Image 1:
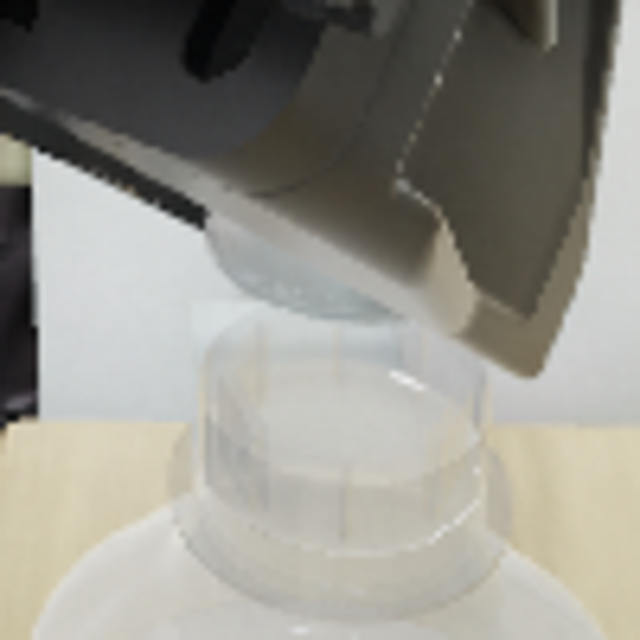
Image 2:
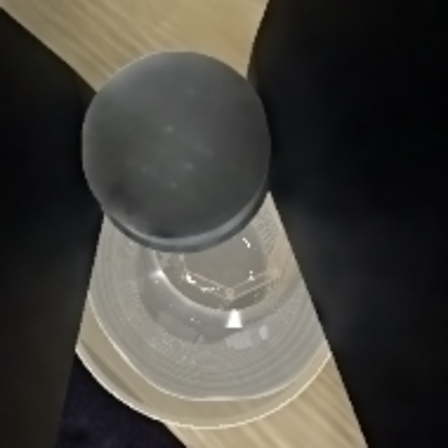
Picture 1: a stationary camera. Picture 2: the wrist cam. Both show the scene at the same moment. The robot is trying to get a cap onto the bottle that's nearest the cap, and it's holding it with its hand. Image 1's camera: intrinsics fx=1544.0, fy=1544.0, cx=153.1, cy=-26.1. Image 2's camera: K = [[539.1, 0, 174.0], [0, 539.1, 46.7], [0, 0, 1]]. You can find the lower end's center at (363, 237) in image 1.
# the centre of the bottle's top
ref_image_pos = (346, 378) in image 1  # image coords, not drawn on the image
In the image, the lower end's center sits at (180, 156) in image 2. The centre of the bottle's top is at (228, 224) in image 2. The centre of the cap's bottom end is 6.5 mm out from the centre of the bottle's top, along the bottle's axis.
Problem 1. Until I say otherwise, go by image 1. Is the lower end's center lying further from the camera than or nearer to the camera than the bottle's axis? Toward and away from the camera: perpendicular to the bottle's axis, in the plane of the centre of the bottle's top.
further
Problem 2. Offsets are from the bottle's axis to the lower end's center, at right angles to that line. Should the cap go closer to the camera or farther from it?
Closer
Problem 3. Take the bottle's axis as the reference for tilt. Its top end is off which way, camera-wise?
Away from the camera.
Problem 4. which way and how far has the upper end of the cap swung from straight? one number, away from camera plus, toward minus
+2.8°
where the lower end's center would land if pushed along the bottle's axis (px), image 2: (181, 164)
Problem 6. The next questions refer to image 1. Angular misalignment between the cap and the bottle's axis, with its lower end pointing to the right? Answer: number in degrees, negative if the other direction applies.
2.8
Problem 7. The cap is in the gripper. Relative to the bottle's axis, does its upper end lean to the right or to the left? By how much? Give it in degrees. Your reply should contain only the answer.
left, 2.8°
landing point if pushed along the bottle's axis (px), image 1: (359, 296)
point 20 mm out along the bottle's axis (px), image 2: (239, 207)
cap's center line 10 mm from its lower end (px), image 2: (174, 139)
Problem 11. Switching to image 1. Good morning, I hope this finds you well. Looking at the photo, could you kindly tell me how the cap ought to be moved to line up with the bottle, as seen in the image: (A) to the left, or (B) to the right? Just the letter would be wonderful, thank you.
A
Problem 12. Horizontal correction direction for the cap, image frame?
left
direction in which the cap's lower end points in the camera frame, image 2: [0.09, 0.41, 0.91]
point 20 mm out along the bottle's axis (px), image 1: (358, 179)
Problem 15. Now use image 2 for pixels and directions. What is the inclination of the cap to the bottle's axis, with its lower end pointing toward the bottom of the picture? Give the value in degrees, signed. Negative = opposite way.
0.2
